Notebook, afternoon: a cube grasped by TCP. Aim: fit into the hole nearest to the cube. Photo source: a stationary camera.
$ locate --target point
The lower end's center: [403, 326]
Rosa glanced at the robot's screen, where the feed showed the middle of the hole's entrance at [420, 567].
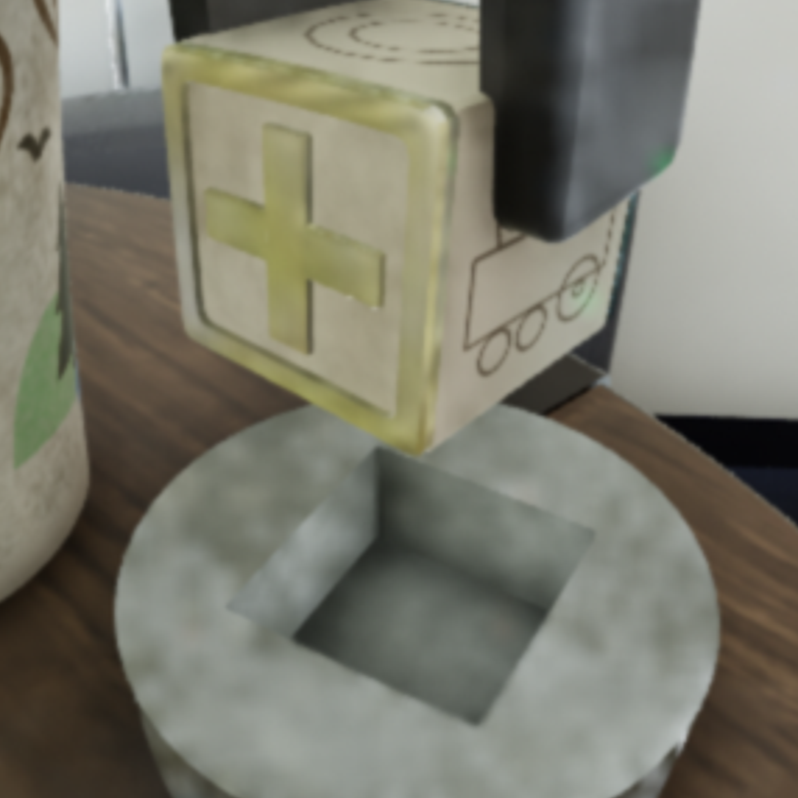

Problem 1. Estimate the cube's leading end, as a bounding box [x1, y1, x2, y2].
[182, 233, 612, 465]
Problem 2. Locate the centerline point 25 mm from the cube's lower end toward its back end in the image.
[417, 80]
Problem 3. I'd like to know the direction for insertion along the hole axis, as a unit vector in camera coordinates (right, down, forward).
[-0.05, 0.66, 0.75]
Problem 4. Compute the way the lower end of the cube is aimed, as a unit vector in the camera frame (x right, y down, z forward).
[-0.06, 0.66, 0.75]
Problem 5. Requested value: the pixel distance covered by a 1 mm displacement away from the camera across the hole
6.0
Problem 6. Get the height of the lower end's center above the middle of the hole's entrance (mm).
31.8 mm
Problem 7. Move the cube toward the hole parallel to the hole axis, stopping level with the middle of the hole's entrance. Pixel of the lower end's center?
[395, 556]
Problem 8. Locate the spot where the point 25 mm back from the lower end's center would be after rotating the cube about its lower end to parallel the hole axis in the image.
[413, 80]
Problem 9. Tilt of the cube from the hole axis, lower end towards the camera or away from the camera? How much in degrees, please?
Towards, 0.2°
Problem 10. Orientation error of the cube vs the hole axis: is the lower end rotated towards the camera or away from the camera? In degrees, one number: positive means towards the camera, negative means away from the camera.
0.2
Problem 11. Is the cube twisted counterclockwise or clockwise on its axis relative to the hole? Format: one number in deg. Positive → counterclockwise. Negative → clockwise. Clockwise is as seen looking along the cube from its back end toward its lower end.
-10.1
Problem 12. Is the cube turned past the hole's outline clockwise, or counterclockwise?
clockwise
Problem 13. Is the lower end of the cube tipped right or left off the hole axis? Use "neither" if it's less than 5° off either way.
neither
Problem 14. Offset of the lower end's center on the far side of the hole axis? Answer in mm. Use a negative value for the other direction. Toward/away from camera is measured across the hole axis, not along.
1.7
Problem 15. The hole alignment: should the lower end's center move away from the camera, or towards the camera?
Towards
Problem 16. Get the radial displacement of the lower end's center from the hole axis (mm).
3.4 mm
